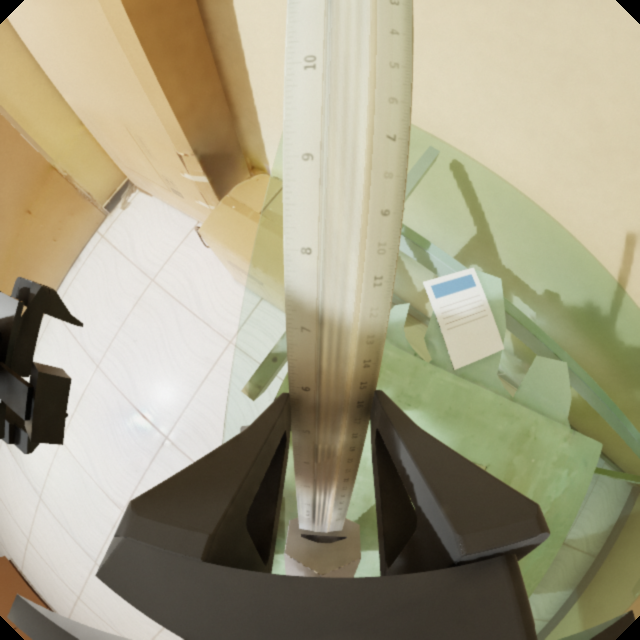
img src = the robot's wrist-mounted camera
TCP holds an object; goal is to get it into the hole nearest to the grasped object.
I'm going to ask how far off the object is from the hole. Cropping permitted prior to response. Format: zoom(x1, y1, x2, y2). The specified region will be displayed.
zoom(190, 390, 370, 570)
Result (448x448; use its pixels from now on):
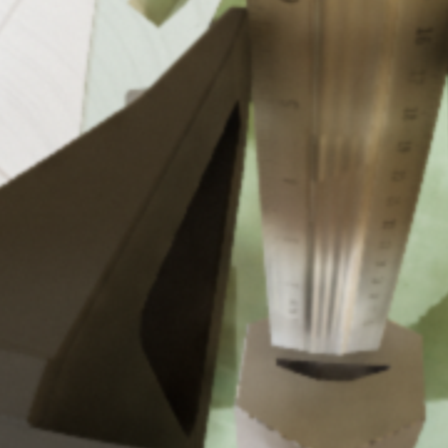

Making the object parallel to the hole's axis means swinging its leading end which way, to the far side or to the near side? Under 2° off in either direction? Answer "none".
Near side

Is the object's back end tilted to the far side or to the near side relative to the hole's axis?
Near side

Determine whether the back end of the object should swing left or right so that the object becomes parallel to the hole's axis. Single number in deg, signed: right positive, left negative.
0.3

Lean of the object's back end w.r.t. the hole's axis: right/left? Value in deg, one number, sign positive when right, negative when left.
-0.3
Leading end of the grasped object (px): (325, 349)
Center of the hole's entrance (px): (332, 371)
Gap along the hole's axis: 15 mm
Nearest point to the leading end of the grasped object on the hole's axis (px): (335, 349)
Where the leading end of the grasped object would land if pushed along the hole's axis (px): (322, 372)
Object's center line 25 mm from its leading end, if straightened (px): (330, 305)
